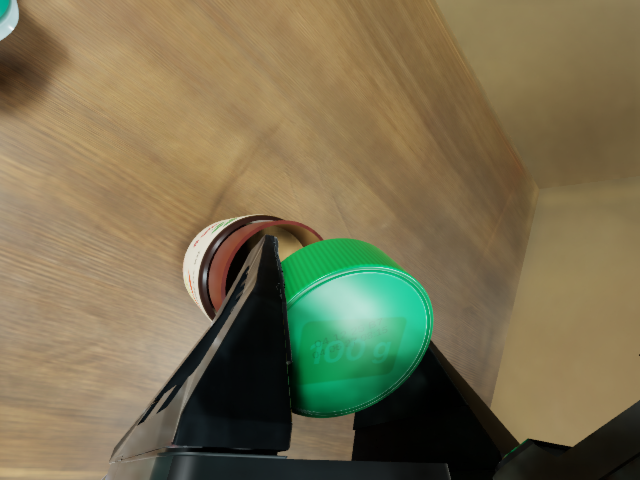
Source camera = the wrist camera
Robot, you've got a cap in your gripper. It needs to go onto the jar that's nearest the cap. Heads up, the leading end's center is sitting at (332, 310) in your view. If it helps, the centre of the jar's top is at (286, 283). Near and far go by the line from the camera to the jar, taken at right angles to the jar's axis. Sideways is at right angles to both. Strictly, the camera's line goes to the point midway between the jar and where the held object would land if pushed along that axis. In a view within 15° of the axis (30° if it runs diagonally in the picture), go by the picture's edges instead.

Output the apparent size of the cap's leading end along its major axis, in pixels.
157 px

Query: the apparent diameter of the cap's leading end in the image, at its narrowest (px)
124 px

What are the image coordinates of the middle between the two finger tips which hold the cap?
(331, 275)

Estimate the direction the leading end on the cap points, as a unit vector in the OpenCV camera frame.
[-0.28, -0.35, 0.90]

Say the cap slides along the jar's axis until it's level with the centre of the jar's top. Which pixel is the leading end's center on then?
(309, 301)

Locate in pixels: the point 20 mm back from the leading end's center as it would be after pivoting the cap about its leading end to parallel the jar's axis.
(364, 323)

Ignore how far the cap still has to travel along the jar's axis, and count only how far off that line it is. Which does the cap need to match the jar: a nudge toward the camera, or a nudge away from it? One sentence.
It needs a nudge toward the camera.

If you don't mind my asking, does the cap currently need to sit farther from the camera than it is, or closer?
closer

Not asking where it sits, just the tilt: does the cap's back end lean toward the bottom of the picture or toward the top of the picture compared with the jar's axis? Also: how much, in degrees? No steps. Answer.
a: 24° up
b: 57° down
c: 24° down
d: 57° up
c

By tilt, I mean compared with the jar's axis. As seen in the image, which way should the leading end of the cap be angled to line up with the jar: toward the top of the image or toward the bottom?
bottom

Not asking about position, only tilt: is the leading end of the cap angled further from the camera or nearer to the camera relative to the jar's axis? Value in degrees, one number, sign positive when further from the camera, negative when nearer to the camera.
9

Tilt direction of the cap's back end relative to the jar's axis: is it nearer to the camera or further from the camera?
nearer

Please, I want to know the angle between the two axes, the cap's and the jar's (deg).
26°
